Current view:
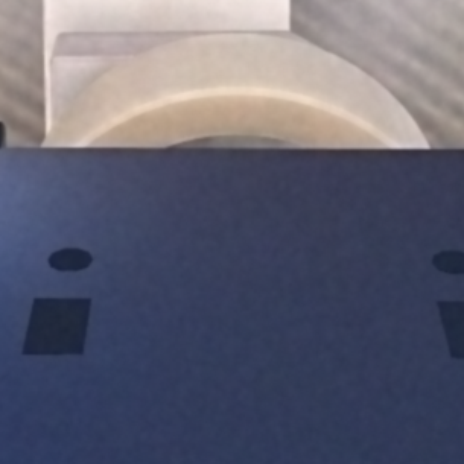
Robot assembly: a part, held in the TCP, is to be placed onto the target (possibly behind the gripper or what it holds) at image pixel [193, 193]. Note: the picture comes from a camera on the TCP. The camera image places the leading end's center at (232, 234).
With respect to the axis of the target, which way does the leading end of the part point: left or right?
right
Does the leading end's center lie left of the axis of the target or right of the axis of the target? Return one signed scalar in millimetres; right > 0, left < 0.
3
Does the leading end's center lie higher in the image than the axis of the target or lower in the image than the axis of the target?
lower
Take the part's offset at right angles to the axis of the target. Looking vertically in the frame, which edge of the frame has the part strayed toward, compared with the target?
The bottom edge
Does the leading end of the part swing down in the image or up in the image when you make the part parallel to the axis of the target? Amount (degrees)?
14° down
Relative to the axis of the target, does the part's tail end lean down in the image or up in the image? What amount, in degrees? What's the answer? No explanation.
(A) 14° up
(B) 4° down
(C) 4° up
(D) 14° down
D
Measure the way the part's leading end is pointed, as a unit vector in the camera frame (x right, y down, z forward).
[0.03, -0.42, 0.91]
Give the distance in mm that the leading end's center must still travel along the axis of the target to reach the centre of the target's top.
Unclear when looking along the axis: roughly 4 to 20 mm. A look from the side would help.
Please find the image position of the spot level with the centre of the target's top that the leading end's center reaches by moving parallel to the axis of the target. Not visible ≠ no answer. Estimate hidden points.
(226, 219)
